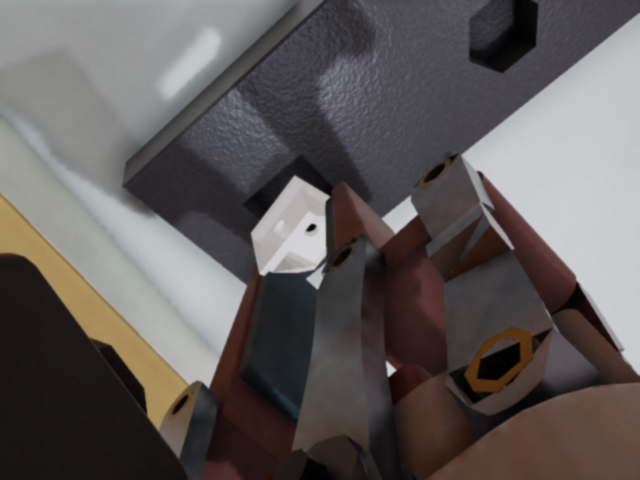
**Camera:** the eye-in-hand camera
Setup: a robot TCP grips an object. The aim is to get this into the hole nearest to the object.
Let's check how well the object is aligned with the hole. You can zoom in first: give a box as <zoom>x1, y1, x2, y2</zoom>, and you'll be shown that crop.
<zoom>180, 120, 400, 340</zoom>
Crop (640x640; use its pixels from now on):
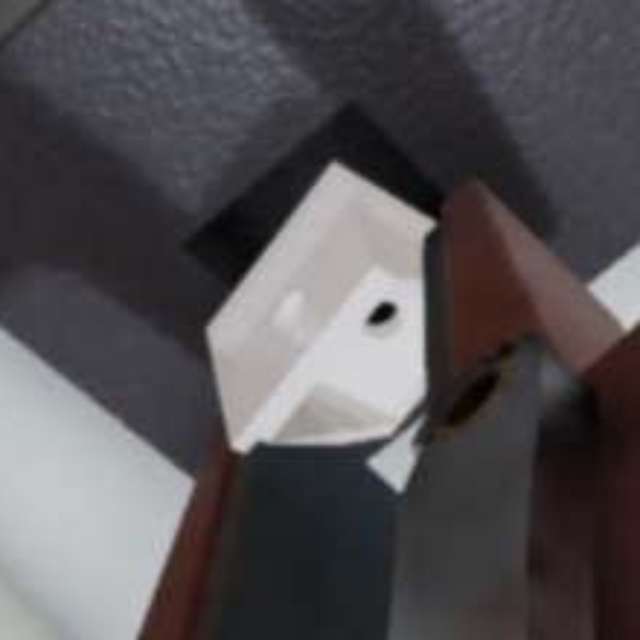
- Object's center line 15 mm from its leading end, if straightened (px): (391,382)
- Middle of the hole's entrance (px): (341,247)
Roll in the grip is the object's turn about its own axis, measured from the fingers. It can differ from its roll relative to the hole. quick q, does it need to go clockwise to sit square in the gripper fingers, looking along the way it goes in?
yes
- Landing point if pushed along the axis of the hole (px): (352,275)
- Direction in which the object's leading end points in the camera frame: [-0.21, -0.53, 0.82]
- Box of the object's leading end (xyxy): [205, 160, 511, 421]
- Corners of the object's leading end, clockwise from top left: (333,160), (511,267), (384,421), (205,329)
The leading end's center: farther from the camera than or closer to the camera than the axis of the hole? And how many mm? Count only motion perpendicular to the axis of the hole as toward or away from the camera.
Farther, 3 mm
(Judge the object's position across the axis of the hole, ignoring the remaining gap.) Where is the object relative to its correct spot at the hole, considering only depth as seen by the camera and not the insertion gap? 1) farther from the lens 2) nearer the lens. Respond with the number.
1
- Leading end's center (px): (360,297)
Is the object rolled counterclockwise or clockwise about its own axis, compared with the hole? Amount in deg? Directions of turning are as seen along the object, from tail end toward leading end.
Counterclockwise, 13°
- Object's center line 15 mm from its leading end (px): (391,383)
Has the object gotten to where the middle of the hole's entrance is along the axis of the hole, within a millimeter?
No
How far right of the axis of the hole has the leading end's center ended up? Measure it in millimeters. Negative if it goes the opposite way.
0
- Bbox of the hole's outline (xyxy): [180, 98, 495, 381]
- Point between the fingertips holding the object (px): (419,384)
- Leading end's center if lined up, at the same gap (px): (349,269)
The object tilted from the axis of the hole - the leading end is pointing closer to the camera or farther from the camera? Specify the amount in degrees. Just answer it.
0°
